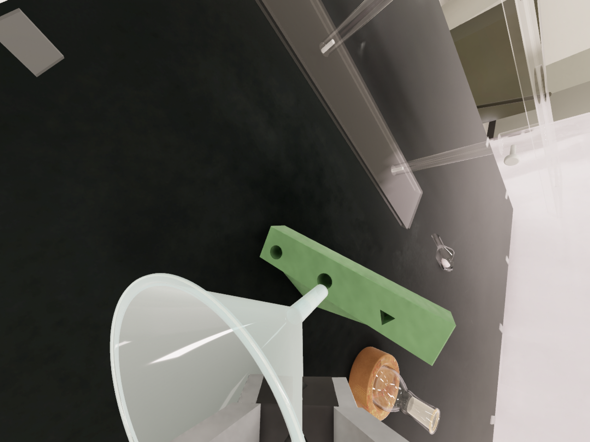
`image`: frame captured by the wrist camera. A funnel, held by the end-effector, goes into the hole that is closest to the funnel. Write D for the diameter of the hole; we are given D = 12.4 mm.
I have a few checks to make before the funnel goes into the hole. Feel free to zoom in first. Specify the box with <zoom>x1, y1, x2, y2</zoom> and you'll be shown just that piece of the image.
<zoom>280, 230, 380, 330</zoom>
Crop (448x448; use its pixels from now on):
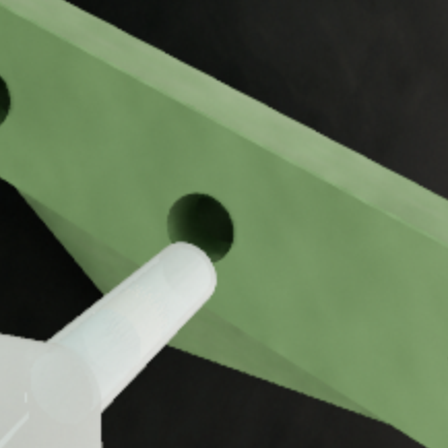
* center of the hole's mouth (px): (199, 228)
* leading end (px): (186, 273)
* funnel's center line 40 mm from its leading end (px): (61, 387)
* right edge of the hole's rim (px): (234, 233)
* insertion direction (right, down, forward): [0.47, 0.00, 0.88]
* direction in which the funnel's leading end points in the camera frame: [0.50, -0.09, 0.86]
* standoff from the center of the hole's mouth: 14 mm
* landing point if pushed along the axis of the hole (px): (216, 250)
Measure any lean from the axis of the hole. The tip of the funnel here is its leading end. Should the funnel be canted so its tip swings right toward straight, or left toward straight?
Left
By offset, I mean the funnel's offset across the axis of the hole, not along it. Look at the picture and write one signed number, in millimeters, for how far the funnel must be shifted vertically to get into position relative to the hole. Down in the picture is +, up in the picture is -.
-3 mm
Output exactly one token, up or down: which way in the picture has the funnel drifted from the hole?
down
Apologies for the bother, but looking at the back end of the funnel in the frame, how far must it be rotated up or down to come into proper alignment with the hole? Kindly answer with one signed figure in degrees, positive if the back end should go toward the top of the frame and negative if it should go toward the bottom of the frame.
+5°
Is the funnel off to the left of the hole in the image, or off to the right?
It's off to the right.
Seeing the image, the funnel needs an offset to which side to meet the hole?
The left
